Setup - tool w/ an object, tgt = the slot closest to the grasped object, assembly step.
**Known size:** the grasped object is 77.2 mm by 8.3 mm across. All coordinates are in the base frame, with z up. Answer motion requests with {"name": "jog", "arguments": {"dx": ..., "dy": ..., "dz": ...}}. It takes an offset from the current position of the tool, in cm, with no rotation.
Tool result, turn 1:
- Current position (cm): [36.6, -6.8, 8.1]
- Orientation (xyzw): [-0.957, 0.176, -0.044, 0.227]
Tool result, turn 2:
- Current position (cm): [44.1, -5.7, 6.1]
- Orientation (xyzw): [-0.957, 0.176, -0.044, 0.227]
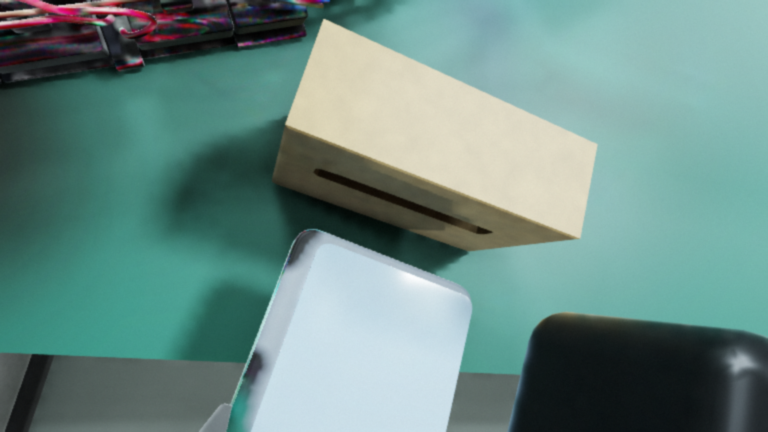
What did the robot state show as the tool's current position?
[44.1, -5.7, 6.1]

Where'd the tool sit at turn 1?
[36.6, -6.8, 8.1]
